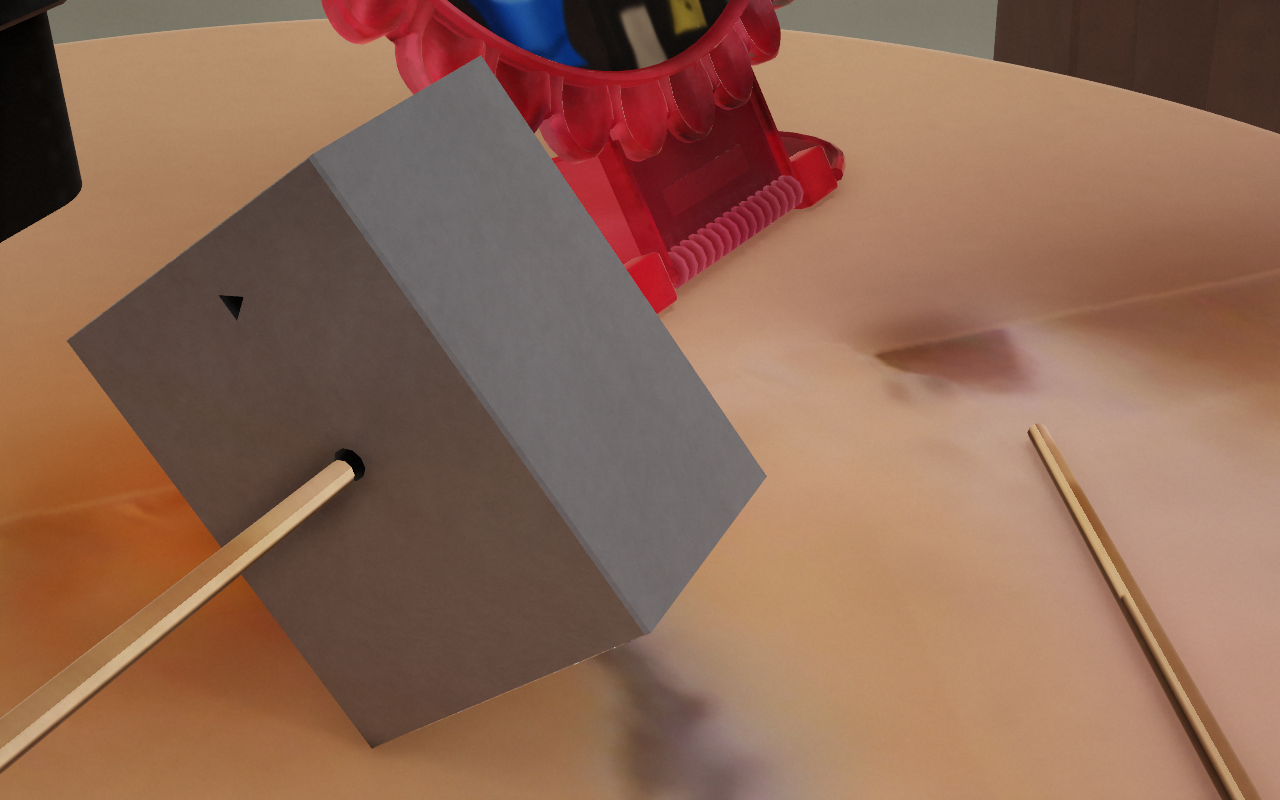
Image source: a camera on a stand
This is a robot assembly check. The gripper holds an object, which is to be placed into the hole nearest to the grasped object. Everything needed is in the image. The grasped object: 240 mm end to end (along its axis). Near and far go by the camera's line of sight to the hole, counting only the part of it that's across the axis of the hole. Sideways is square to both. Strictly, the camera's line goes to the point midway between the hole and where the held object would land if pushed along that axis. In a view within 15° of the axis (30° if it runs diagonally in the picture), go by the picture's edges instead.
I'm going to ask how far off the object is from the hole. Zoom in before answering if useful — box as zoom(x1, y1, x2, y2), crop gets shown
zoom(230, 410, 410, 590)
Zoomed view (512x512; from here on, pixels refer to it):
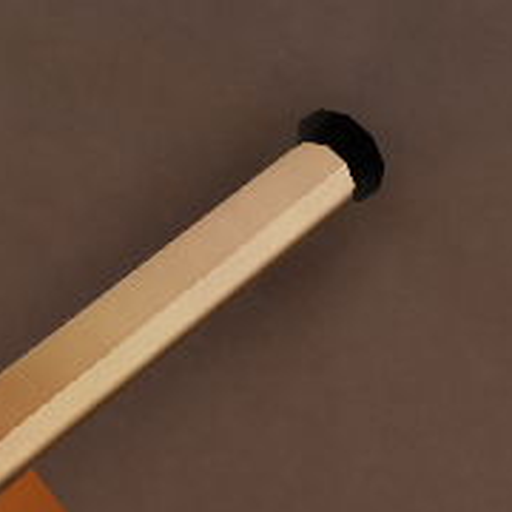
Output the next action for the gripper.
Swing the object's tail end 3° farther from the camera, pivoting on its leading end. Then slide it straight in.
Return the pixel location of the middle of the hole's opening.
(339, 155)
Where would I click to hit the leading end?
(319, 178)
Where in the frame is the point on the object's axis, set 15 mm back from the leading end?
(146, 316)
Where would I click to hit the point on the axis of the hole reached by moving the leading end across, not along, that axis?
(320, 172)
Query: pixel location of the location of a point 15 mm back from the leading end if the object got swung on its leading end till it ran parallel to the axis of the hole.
(143, 331)
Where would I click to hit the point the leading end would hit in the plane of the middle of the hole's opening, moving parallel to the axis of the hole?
(339, 161)
